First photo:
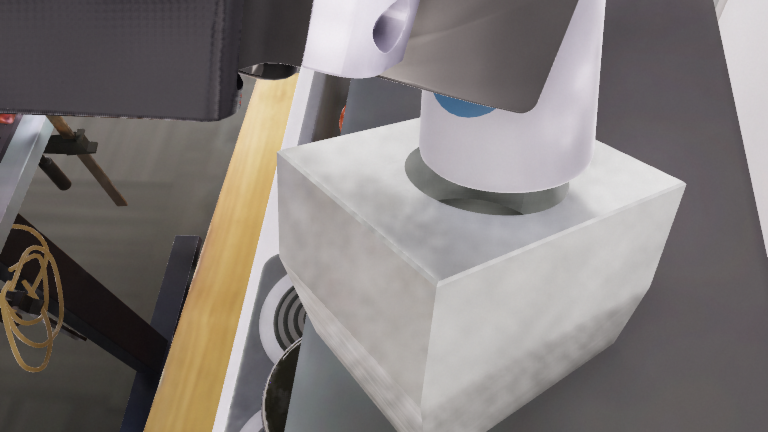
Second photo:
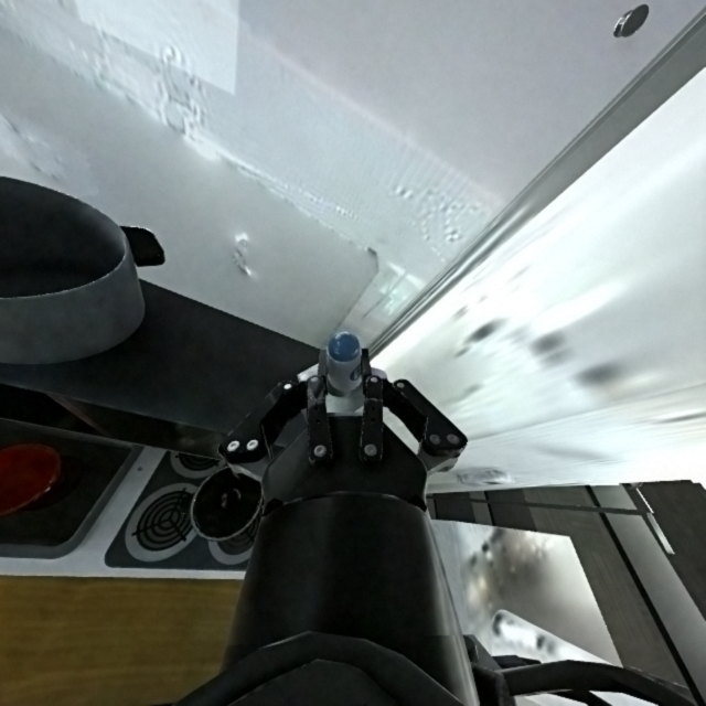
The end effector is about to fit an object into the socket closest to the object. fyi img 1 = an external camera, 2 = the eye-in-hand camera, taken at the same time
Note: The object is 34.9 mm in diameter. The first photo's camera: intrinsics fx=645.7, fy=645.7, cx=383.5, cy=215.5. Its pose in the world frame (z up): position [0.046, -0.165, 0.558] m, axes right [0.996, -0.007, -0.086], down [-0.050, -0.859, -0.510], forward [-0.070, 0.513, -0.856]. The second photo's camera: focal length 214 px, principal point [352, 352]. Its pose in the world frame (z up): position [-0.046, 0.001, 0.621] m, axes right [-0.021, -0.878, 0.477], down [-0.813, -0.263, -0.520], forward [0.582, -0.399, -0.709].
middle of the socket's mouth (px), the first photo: [486, 172]
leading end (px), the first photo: [503, 157]
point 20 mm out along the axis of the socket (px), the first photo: [500, 84]
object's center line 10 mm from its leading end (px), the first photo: [506, 111]
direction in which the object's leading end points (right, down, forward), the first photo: [0.04, 0.86, 0.51]
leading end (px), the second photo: [345, 376]
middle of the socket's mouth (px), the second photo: [340, 382]
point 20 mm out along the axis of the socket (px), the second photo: [340, 370]
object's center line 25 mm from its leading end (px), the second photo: [344, 362]
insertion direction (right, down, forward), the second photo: [-0.01, 0.69, 0.72]
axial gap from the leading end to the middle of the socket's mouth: 0.006 m
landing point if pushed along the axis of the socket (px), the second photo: [345, 380]
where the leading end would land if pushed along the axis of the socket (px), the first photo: [499, 183]
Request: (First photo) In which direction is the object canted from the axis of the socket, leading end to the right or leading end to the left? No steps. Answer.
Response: right
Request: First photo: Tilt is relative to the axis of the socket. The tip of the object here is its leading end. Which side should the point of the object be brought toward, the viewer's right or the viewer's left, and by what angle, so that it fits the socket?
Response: The viewer's left, 6°
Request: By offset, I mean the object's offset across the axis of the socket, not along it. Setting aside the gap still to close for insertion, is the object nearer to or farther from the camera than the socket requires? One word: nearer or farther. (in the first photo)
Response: nearer
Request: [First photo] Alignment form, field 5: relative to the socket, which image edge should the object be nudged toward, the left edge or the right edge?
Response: Left edge
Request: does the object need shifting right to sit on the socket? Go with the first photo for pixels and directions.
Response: no
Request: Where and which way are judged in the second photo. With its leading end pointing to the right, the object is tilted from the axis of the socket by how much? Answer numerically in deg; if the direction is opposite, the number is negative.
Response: +1
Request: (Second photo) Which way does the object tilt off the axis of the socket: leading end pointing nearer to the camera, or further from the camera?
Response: further
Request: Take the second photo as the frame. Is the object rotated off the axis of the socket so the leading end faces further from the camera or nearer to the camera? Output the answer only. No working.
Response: further
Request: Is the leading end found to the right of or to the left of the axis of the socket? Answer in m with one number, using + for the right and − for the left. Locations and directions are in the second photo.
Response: +0.005
